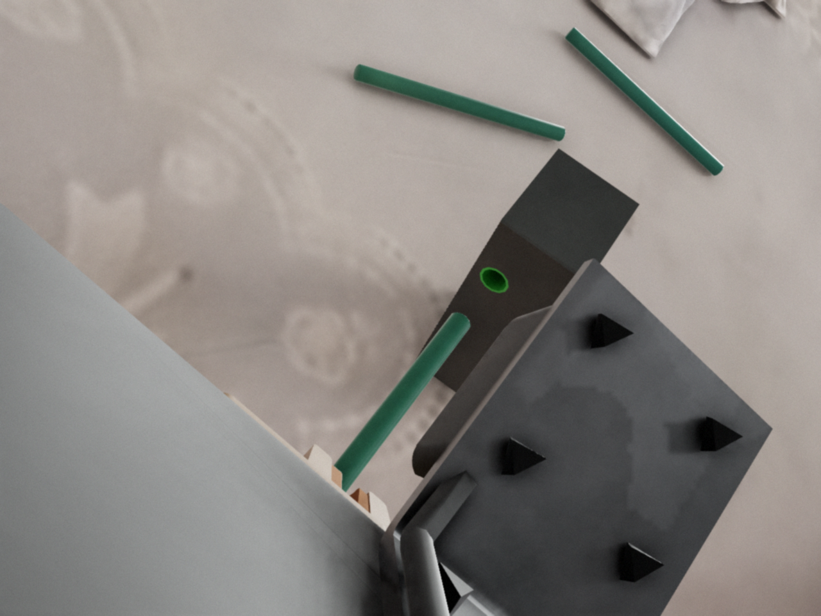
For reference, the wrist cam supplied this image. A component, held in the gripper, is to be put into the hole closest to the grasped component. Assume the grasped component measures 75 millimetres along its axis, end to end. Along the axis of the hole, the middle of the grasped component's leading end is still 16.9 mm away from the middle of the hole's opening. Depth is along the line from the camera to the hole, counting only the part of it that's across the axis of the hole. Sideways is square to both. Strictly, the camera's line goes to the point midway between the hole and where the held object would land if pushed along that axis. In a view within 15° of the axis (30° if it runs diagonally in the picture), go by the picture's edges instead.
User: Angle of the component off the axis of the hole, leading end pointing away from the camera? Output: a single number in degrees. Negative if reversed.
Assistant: -1
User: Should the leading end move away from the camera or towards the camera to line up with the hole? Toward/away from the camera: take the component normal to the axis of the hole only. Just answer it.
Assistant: Away
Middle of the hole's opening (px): [494, 280]
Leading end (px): [461, 320]
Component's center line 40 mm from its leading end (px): [360, 451]
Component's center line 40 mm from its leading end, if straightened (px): [361, 450]
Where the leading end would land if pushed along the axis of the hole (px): [496, 273]
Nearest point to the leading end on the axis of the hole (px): [458, 326]
